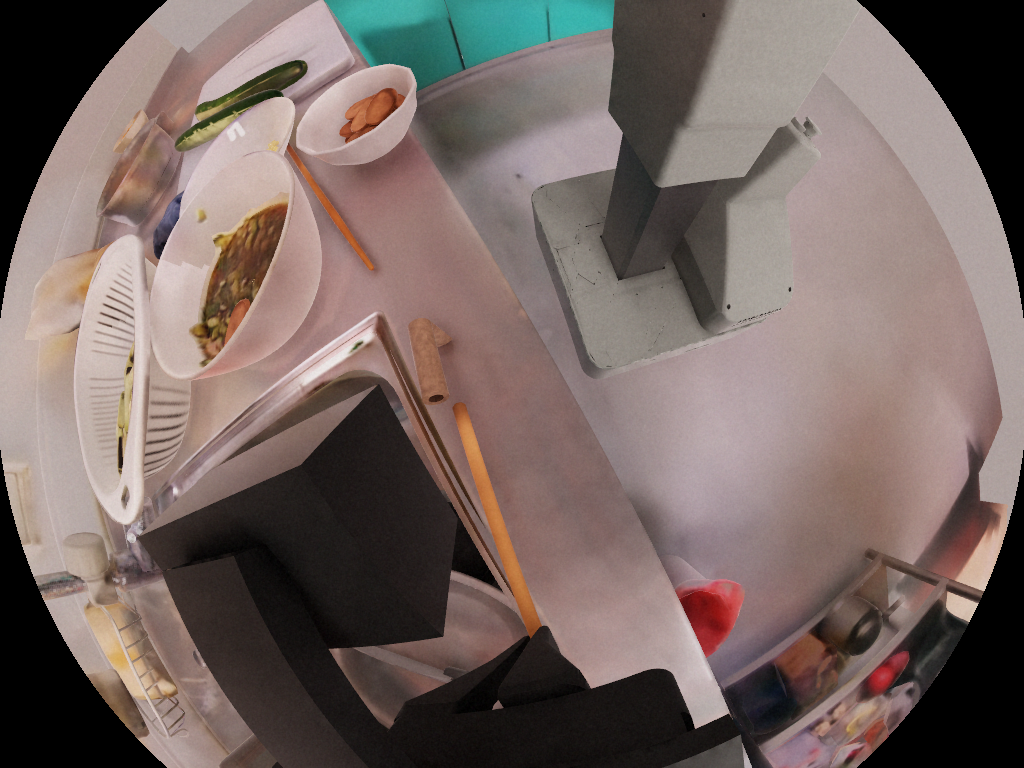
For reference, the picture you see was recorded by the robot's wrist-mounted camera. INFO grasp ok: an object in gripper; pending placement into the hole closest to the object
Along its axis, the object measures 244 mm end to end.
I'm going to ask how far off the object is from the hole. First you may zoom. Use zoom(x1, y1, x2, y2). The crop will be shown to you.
zoom(410, 370, 510, 470)
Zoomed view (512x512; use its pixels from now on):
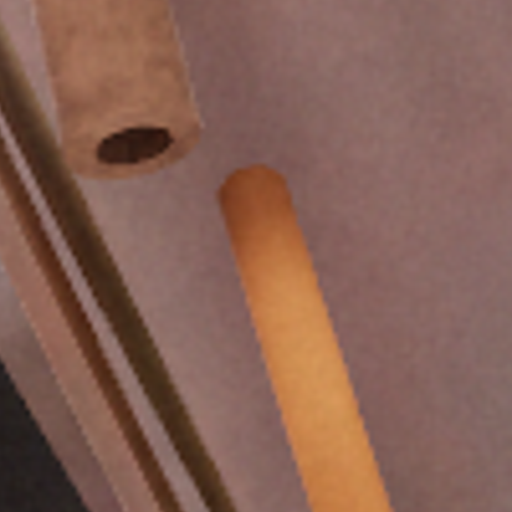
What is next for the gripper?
Move the object 1.00 cm left and 0.18 cm toward the camera. Then push it straight in.
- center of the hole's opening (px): [133, 146]
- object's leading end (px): [247, 177]
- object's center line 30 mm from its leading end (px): [336, 463]
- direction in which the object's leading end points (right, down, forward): [-0.32, -0.85, 0.42]
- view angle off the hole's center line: 63 degrees
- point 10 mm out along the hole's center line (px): [156, 237]
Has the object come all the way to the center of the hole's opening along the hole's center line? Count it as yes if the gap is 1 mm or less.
no
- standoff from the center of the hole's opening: 0.55 cm
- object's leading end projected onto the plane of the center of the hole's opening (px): [234, 128]
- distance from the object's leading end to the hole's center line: 1.02 cm
